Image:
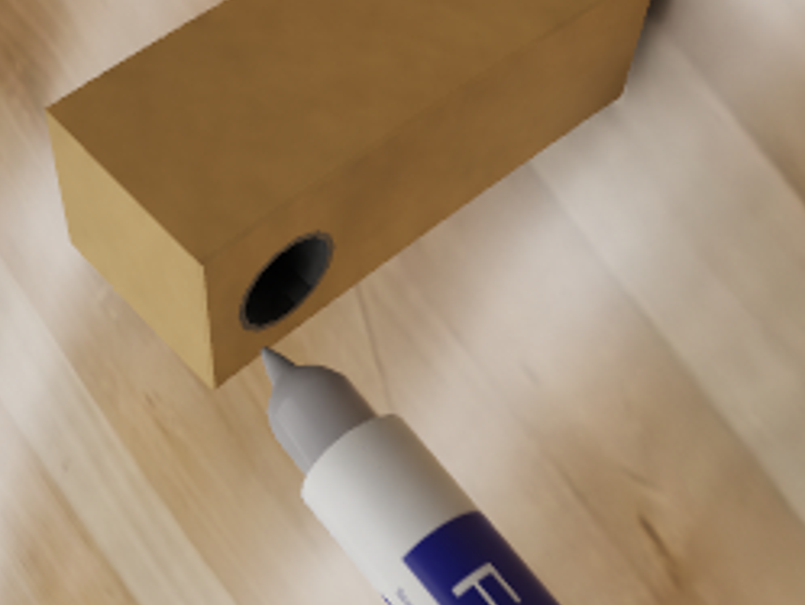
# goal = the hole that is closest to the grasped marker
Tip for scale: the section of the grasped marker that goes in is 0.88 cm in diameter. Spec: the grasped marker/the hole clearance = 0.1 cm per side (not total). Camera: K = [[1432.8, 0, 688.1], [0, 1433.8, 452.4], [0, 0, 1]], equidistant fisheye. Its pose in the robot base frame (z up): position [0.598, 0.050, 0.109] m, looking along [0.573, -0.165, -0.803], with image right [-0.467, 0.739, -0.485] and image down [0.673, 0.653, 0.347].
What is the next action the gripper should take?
Tilt the grasped marker's back end 6.1° up in the image and 4.2° away from the camera, pivoting on its leading end. Shift the grasped marker 6.2 mm up in the image. Then slide it straight in.
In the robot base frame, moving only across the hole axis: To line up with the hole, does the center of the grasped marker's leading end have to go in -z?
yes
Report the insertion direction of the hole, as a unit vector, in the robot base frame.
[0.00, -1.00, 0.00]
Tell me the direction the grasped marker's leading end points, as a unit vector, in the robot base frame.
[-0.03, -0.99, -0.13]
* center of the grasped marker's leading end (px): (263, 349)
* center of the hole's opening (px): (287, 282)
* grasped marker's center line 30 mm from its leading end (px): (454, 583)
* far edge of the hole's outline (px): (303, 299)
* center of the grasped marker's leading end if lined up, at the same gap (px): (307, 301)
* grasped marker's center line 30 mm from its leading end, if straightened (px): (485, 562)
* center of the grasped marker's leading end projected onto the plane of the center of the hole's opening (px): (243, 329)
